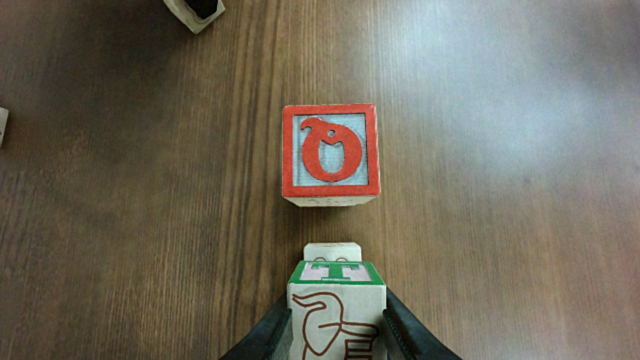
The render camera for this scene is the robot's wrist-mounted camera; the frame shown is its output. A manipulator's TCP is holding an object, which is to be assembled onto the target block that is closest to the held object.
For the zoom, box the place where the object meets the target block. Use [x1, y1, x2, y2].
[240, 190, 410, 360]
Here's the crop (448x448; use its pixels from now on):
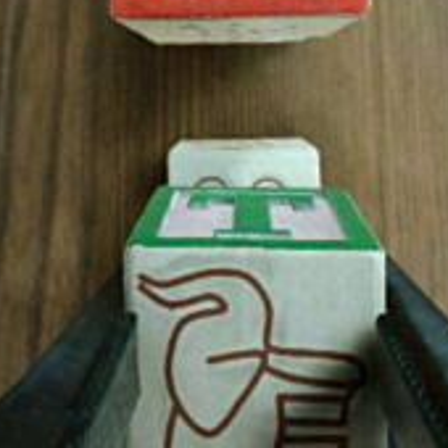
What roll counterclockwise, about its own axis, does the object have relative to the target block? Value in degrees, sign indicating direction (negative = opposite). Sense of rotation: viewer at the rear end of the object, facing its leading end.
-2
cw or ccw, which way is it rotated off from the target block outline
cw
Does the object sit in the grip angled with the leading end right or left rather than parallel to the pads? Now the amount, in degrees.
0°
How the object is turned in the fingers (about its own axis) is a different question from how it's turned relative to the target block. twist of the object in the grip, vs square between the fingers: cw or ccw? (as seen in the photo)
cw
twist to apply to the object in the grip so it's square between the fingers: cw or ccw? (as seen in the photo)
ccw
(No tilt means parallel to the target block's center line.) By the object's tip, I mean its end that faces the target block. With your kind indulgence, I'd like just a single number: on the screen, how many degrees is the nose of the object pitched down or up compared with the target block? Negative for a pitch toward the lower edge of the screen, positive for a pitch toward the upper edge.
+5°
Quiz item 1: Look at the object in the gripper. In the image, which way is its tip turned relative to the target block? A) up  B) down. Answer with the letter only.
A
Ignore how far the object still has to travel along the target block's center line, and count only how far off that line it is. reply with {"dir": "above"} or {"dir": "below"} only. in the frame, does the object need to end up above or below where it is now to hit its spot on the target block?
{"dir": "above"}
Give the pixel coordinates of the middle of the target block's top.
(245, 230)
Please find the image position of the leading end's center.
(250, 285)
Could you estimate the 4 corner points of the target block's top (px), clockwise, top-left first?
(166, 152), (319, 149), (328, 311), (167, 313)
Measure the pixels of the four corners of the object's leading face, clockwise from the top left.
(157, 184), (345, 187), (348, 389), (154, 383)
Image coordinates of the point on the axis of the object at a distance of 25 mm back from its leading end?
(253, 365)
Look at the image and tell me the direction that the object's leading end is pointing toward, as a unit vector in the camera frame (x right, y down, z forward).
[0.05, 0.09, 0.99]
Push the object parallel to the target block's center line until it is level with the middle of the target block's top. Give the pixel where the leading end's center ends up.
(247, 245)
